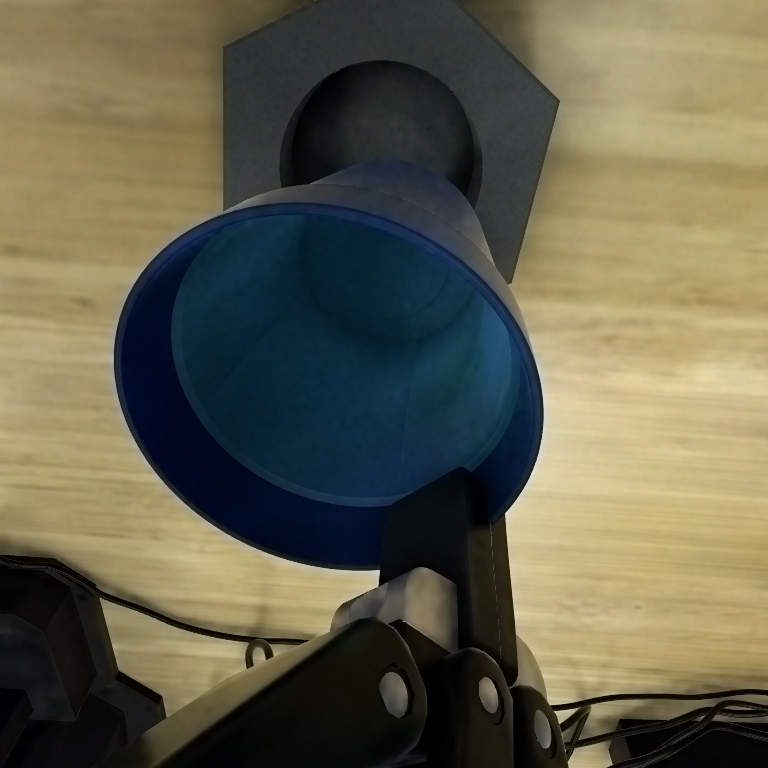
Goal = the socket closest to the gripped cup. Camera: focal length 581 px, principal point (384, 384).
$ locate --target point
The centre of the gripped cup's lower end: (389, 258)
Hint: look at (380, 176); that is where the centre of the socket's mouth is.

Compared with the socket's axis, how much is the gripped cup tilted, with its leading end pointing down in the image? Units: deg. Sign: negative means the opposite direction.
-2

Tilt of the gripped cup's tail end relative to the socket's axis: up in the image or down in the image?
down

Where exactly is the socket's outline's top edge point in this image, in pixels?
(380, 59)

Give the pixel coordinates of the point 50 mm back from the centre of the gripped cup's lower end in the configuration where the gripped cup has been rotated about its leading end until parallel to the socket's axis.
(385, 331)

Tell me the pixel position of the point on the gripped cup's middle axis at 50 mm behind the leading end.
(355, 336)

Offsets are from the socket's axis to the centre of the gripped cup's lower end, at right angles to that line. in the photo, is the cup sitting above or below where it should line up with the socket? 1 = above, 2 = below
2

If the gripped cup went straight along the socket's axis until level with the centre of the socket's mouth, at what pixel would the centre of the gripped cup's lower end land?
(390, 236)

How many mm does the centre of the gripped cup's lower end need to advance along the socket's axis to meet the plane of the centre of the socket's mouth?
Unclear from nearly end-on: probably 5 to 25 mm. A look from the side would settle it.

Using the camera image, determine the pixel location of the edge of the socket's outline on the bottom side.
(380, 273)

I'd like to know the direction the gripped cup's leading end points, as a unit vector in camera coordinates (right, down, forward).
[0.16, -0.53, 0.83]

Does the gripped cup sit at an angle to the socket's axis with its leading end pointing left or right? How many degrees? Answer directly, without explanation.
right, 8°
